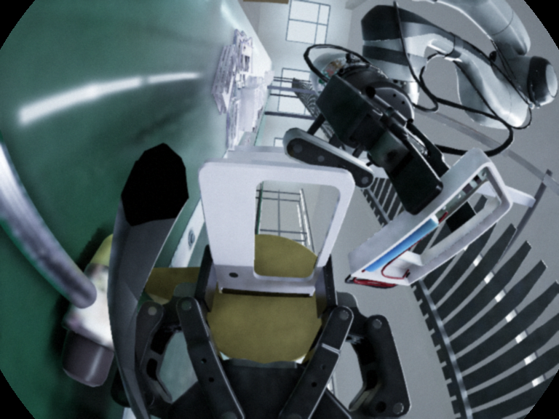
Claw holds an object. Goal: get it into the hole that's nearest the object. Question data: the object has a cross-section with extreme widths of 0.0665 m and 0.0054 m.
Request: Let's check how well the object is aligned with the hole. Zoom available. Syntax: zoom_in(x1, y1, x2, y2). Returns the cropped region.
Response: zoom_in(170, 130, 380, 340)
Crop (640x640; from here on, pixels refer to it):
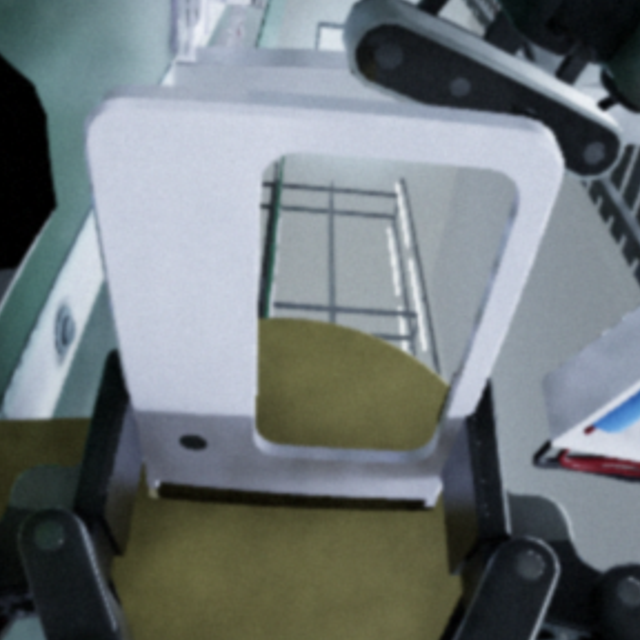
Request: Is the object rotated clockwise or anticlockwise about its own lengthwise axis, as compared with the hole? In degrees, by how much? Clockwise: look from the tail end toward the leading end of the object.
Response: Clockwise, 1°
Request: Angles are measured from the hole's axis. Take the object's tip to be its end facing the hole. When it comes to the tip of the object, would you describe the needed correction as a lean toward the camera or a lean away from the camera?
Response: Away
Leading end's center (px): (292,491)
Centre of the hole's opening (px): (292,495)
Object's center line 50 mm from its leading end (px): (305,352)
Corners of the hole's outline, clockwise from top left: (151,472), (431,486), (433,510), (148,497)
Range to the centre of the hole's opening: 16.3 cm
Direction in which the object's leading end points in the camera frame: [-0.09, 0.77, 0.64]
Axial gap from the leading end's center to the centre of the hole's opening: 3.1 mm
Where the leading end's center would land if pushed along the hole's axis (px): (291,496)
